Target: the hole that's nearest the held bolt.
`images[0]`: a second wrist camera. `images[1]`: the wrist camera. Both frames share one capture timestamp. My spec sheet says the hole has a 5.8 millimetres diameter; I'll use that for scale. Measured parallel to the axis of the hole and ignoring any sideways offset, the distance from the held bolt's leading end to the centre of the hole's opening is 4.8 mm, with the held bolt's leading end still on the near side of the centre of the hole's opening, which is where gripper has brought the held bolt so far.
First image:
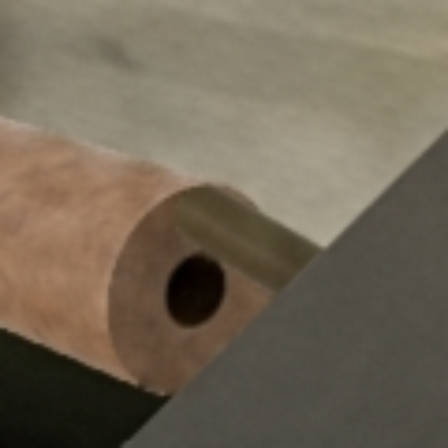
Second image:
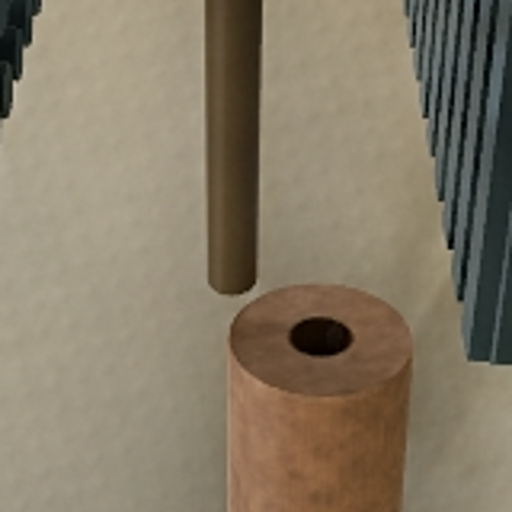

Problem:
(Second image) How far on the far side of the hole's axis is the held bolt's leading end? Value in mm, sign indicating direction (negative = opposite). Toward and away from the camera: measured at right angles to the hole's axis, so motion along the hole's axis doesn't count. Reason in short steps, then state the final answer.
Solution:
The second image: leading end at (232, 280), hole at (320, 336)
The first image: leading end at (199, 212), hole at (195, 290)
Let g be the gap along the axis, d the offset away from the second image's camera, and s the offset to the right in the second image
s ≈ -8.5 mm
In the second image it looks 4.9 mm out along the axis: 0.79 g + 0.61 d + 0.02 s = 4.9
In the first image it looks -5.7 mm across the axis (down is positive): -0.89 d + 0.45 s = -5.7
Solving: g = 4.8 mm, d = 2.1 mm
So: 2.1

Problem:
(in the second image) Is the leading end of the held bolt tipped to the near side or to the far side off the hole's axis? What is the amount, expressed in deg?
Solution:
9° to the far side
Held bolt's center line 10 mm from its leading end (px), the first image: (268, 253)
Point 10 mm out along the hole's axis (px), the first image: (274, 318)
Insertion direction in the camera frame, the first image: [-0.69, -0.15, 0.71]
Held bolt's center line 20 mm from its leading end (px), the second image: (232, 112)
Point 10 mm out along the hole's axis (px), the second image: (323, 248)
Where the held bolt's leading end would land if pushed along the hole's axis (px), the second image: (232, 321)
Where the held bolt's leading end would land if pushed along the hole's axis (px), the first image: (162, 200)

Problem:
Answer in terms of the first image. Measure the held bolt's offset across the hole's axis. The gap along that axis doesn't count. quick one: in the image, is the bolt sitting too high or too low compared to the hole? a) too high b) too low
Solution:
a

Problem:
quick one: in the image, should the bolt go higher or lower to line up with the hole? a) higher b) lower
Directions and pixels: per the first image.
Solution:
b
